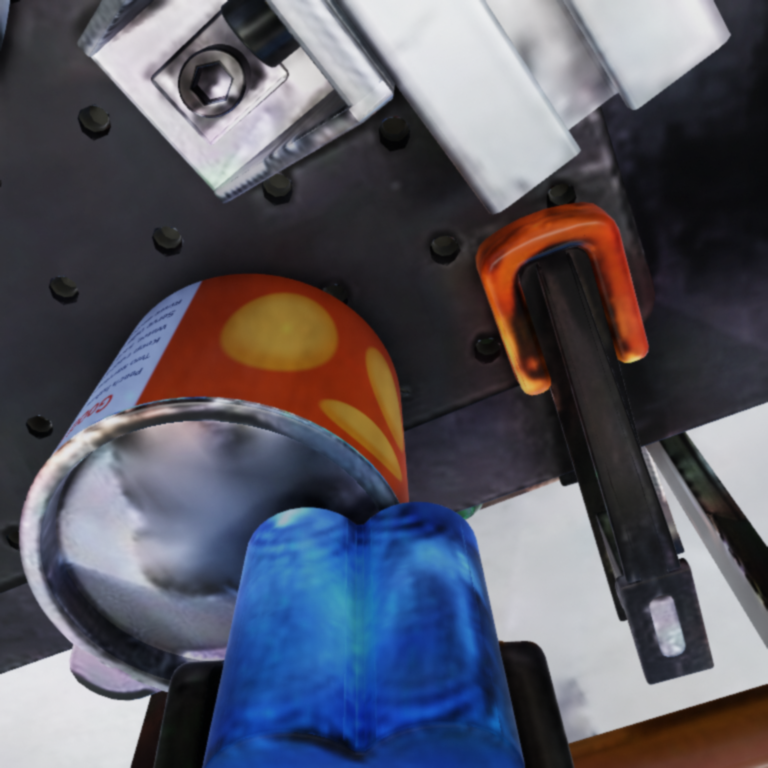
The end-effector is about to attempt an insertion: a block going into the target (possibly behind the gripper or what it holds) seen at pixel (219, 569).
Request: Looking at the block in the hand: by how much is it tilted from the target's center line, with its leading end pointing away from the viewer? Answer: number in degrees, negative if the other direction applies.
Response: 1.4
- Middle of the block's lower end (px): (365, 593)
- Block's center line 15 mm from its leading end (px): (366, 665)
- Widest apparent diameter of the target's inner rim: 353 px
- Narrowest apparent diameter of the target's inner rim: 261 px
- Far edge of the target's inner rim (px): (215, 686)
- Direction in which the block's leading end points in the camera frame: [-0.03, -0.46, 0.89]
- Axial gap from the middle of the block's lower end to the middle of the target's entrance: 3.0 mm
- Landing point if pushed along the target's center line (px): (365, 580)
